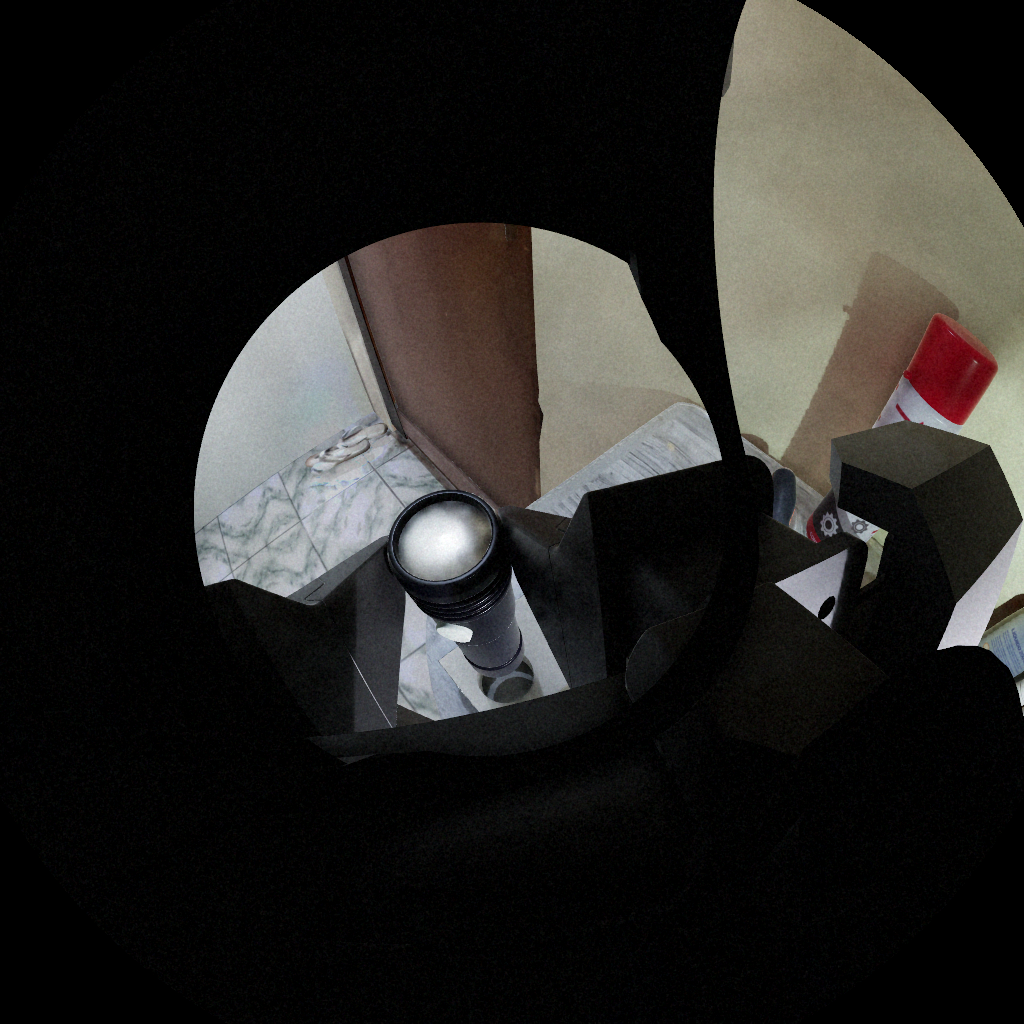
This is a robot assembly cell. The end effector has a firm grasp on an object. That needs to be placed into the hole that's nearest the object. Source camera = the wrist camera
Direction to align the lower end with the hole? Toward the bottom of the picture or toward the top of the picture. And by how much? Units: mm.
Down, 8.1 mm

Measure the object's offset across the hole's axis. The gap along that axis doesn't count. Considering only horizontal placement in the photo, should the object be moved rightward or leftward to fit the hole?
It should be moved rightward.

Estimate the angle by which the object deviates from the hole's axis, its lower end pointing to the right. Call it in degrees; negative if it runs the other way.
+1
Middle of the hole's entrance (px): (505, 675)
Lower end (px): (495, 650)
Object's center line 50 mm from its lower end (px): (477, 613)
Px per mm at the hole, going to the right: 1.9

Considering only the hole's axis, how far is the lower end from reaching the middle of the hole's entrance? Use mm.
Unclear when looking along the axis: about 13 to 35 mm. A look from the side would settle it.
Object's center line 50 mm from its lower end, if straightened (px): (479, 613)
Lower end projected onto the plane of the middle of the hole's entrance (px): (500, 660)
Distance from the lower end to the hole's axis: 8.5 mm
